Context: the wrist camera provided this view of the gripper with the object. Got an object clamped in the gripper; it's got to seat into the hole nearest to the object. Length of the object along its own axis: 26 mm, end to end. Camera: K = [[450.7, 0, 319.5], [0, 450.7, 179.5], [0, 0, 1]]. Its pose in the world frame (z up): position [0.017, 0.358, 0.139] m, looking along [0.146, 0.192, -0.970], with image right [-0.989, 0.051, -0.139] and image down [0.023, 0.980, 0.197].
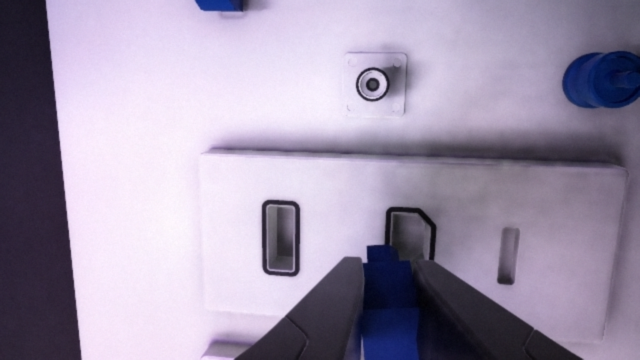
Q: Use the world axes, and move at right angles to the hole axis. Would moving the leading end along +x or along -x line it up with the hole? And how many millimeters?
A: -x, 7.4 mm
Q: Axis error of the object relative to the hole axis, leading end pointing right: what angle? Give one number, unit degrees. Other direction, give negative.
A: -3
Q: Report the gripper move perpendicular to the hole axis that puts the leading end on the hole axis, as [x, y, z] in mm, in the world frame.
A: [-7.4, -3.4, 0.0]
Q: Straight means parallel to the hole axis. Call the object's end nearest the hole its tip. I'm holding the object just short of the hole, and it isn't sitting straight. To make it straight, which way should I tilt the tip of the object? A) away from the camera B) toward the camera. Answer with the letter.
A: A
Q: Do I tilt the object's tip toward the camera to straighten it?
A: No.
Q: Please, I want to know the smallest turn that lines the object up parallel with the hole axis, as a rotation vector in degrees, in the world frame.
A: [15, 3, 0]
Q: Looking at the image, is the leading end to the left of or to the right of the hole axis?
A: Left
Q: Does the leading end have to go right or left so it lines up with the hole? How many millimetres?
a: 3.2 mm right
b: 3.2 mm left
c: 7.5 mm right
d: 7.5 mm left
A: c
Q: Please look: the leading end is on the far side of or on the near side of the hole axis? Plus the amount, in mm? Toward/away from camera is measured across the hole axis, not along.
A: Far side, 3.0 mm
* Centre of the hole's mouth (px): (409, 246)
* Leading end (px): (383, 270)
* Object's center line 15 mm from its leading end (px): (387, 310)
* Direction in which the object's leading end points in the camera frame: [0.06, -0.44, 0.89]
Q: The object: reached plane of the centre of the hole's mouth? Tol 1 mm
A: No
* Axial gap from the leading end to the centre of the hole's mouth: 9.5 mm
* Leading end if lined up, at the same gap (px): (411, 258)
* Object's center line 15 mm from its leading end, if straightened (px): (383, 295)
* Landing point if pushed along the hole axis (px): (383, 257)
